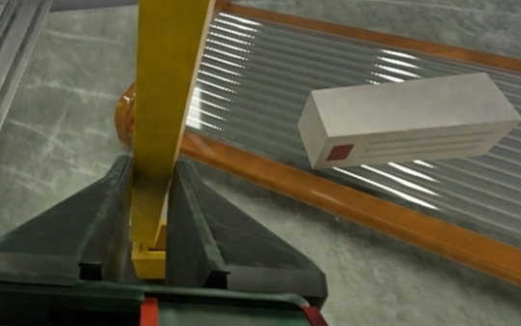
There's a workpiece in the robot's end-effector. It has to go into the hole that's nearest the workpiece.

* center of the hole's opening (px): (155, 238)
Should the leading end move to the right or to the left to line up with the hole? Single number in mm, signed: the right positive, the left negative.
5.3
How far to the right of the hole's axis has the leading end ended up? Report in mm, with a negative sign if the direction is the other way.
-5.3
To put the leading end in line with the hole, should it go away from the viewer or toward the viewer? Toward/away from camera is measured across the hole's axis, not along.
toward
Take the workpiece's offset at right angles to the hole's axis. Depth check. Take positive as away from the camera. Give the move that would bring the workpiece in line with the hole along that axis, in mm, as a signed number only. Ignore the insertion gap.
-1.3
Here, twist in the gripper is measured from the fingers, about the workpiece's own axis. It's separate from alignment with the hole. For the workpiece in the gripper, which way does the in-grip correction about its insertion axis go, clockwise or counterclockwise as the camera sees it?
counterclockwise
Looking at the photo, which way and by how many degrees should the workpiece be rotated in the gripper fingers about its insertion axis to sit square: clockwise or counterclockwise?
counterclockwise, 14°
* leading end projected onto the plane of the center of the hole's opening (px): (146, 238)
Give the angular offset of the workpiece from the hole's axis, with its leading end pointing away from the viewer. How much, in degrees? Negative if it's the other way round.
8
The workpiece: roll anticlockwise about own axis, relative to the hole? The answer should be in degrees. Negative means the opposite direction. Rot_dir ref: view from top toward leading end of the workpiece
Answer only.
-15
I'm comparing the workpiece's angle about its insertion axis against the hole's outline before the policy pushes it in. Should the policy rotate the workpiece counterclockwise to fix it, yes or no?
Yes.
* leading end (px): (145, 235)
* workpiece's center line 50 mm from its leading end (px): (151, 192)
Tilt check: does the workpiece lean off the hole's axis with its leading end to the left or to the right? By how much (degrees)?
left, 8 degrees
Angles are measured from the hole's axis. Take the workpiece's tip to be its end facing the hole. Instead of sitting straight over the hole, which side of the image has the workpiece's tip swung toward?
Left
